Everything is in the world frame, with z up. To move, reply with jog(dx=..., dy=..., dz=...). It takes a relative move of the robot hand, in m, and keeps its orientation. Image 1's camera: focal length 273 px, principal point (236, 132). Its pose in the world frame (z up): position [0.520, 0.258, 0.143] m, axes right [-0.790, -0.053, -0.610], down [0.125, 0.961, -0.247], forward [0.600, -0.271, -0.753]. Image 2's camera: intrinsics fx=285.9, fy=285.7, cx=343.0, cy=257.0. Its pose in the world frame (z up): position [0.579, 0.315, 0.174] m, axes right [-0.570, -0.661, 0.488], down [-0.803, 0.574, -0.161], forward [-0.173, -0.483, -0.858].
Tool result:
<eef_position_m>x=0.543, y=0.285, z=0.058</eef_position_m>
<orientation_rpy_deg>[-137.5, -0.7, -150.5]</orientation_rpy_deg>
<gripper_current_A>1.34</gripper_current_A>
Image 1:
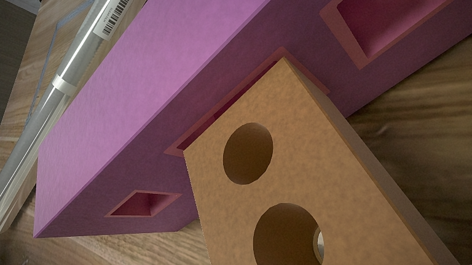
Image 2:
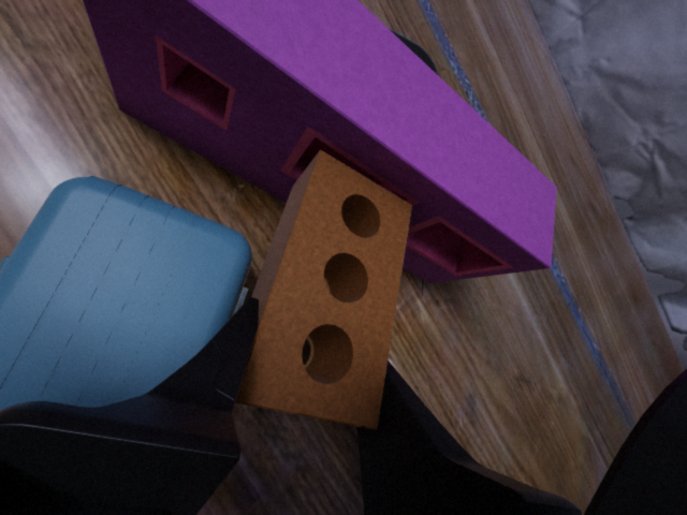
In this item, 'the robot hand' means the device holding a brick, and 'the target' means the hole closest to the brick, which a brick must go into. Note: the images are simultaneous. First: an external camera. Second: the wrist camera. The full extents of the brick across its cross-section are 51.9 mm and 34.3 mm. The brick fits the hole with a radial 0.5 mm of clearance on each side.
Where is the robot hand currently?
x=0.543, y=0.285, z=0.058
